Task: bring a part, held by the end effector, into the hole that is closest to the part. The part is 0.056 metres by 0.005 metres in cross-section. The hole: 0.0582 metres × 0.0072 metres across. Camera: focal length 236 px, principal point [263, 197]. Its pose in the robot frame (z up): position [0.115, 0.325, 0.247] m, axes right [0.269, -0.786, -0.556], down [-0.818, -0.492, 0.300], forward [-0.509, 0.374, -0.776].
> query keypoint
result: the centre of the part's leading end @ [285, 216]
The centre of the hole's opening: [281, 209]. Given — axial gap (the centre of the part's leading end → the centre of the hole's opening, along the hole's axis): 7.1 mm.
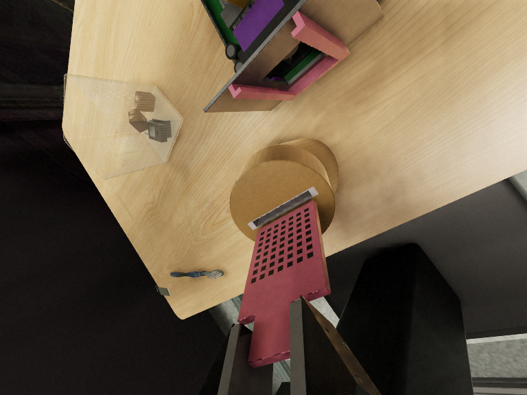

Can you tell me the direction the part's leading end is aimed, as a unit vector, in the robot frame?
[-0.01, 0.47, -0.88]
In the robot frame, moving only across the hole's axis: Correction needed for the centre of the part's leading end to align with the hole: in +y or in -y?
+y
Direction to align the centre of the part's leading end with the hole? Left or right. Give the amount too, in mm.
Left, 4 mm
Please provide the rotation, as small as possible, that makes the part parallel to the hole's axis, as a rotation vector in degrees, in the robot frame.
[1, -1, 0]
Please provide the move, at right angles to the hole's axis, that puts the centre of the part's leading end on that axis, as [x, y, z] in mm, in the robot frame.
[0.8, 4.2, 2.3]
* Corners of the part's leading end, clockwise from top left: [258, 229], [313, 199], [315, 203], [261, 232]
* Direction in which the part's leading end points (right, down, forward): [0.11, -0.48, 0.87]
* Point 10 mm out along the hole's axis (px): [280, 216]
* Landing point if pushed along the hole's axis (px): [286, 212]
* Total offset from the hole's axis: 5 mm
